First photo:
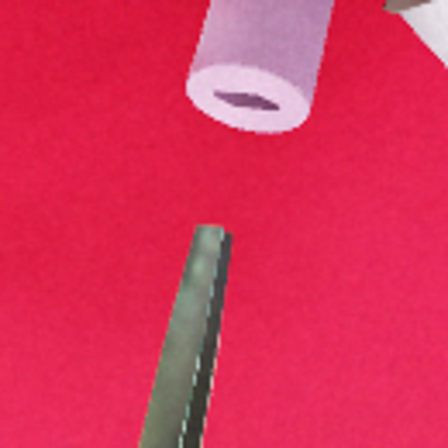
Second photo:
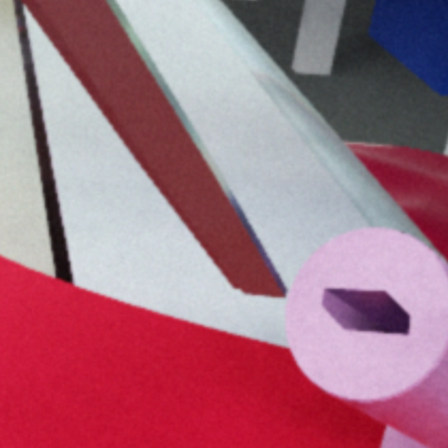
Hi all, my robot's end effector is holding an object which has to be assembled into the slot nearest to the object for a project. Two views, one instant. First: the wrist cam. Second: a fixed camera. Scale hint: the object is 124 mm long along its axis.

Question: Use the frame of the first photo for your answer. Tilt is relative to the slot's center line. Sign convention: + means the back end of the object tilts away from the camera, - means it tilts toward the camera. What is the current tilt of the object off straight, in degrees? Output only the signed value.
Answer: -14

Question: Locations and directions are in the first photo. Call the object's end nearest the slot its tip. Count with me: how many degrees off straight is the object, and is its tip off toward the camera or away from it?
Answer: 14 degrees, away from the camera.

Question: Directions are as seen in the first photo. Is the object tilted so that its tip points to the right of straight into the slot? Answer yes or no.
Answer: no

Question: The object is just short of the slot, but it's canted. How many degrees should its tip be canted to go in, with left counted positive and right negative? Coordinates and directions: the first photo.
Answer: -2°

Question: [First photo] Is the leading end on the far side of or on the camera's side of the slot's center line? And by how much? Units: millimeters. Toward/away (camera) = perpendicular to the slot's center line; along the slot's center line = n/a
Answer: Far side, 5 mm
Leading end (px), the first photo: [215, 228]
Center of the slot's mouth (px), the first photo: [247, 101]
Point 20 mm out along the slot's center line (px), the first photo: [221, 198]
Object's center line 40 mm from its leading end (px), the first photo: [171, 439]
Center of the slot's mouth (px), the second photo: [364, 310]
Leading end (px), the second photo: [260, 290]
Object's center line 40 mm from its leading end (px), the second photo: [107, 61]
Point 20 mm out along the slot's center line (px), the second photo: [293, 260]
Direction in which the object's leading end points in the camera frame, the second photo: [0.44, 0.62, 0.65]
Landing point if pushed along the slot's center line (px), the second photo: [350, 346]
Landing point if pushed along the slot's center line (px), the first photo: [245, 113]

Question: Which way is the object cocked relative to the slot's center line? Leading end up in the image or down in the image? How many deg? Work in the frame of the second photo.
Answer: Down, 10 degrees

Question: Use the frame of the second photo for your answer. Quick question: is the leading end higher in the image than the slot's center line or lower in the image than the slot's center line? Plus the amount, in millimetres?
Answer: Lower, 4 mm

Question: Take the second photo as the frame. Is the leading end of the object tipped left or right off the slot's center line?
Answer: Left
